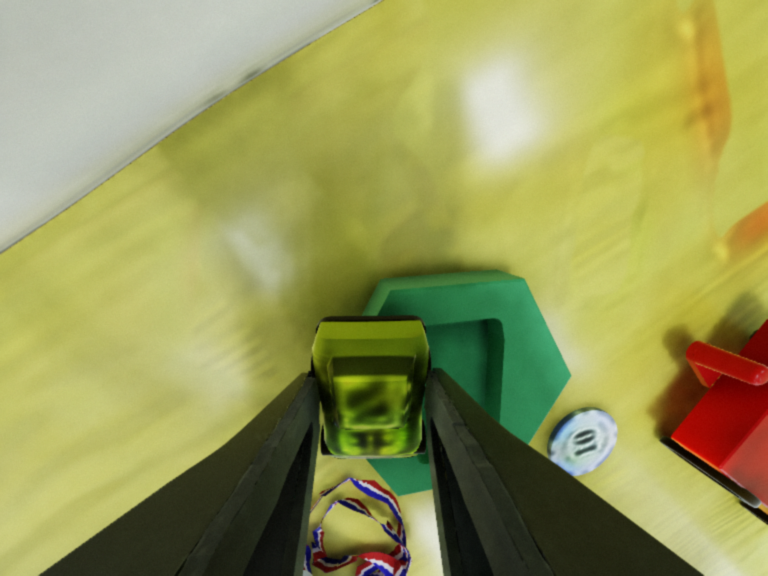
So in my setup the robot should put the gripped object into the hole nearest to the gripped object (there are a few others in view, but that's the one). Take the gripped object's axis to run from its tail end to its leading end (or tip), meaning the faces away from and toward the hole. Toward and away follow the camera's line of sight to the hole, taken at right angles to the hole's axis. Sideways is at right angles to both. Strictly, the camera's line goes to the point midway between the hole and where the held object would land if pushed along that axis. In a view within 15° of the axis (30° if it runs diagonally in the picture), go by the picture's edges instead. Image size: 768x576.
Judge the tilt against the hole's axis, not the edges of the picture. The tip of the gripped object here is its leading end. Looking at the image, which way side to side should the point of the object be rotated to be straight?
Left
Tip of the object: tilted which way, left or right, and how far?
13.2° to the right
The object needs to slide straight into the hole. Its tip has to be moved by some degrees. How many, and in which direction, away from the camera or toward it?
4.7 degrees, away from the camera.
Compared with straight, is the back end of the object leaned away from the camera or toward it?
Away from the camera
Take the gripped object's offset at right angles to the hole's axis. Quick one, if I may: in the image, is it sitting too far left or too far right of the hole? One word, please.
left
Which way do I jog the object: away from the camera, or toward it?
away
